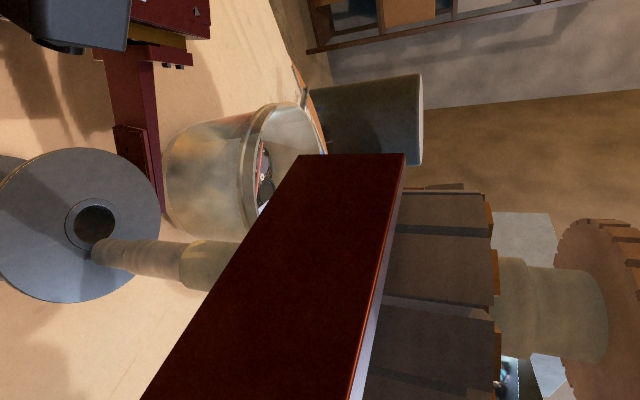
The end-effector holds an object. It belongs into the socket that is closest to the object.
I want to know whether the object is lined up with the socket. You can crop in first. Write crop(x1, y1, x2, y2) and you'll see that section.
crop(10, 200, 180, 370)
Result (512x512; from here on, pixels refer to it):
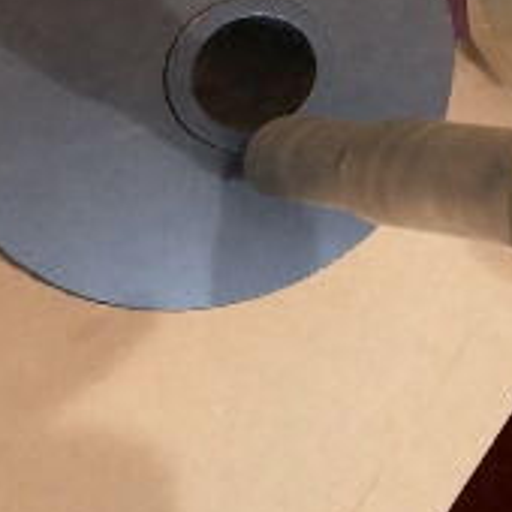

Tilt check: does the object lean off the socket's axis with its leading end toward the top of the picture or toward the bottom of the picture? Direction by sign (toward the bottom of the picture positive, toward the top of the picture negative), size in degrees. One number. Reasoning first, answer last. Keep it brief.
Leading end at (284, 155)
30 mm back along its center line: (462, 179)
If it were straight, that would be at (465, 176)
The difference has a component of 2.5 px toward the bottom of the picture
At about 9.55 px/mm, that's 2.5 / 9.55 = 0.3 mm
Its tail end leans asin(0.3 / 30) = 1° that way, so its leading end points toward the top of the picture
Answer: -1

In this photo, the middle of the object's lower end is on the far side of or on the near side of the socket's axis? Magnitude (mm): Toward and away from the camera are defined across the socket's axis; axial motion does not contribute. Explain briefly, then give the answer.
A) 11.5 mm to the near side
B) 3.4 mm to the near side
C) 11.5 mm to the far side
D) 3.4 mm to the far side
Leading end at (284, 155), socket at (258, 72)
Gap along the axis ≈ 2.9 mm
Pushed straight in, it lands at (268, 153)
Its miss has a component of 29.3 px to the far side
Scale that way ≈ 8.71 px/mm
Offset = 29.3 / 8.71 = 3.4 mm
Answer: D
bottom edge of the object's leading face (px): (274, 197)
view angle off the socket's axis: 31°
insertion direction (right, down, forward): [-0.93, -0.01, 0.37]
